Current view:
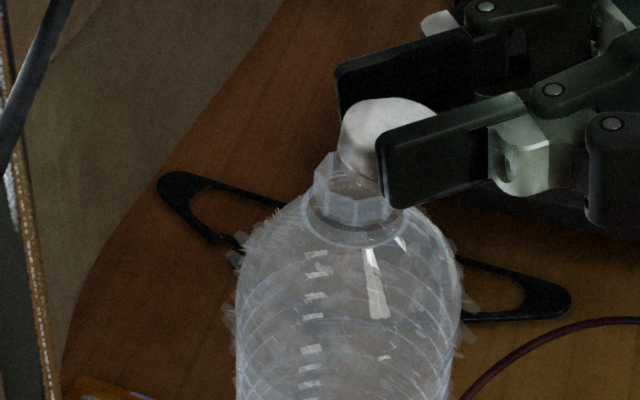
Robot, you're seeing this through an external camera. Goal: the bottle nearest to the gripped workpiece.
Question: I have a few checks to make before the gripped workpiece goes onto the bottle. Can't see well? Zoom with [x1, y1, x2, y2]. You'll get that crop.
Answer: [270, 20, 510, 260]
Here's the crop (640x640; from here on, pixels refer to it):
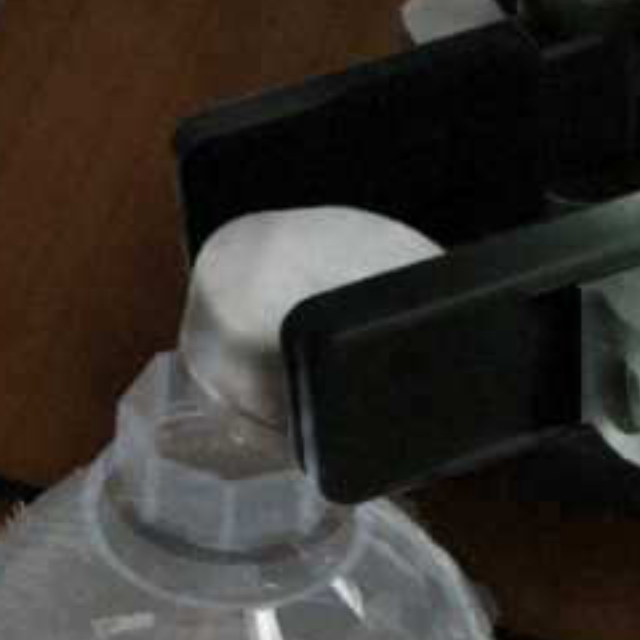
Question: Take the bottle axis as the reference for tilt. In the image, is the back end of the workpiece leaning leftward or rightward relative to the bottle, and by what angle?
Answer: Rightward, 4.3°
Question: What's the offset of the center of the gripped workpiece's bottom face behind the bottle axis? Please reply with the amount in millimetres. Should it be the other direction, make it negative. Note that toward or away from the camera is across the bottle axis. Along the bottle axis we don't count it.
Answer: 3.5
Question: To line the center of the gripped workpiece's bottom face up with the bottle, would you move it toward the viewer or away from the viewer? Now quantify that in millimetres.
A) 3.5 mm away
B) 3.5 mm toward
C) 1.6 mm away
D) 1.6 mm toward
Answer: B
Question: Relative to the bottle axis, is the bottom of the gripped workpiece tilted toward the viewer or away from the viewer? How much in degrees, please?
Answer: 4.5° toward
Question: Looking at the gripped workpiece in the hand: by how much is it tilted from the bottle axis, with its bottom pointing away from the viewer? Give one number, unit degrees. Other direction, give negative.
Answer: -4.5
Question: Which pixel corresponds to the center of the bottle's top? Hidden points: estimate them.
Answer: [234, 413]
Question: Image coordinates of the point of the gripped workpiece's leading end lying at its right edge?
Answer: [460, 398]
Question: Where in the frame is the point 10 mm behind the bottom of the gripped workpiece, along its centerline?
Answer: [334, 294]
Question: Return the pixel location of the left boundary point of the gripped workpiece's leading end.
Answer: [176, 355]
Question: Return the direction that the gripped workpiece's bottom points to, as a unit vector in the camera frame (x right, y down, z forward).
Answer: [-0.12, 0.78, 0.61]
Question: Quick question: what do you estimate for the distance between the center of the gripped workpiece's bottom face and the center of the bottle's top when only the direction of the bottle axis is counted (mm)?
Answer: 2.6
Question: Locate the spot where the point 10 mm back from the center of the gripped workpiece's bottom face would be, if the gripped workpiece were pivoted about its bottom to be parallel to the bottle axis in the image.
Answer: [326, 298]
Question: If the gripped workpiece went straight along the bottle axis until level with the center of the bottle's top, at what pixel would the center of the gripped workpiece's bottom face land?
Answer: [316, 397]
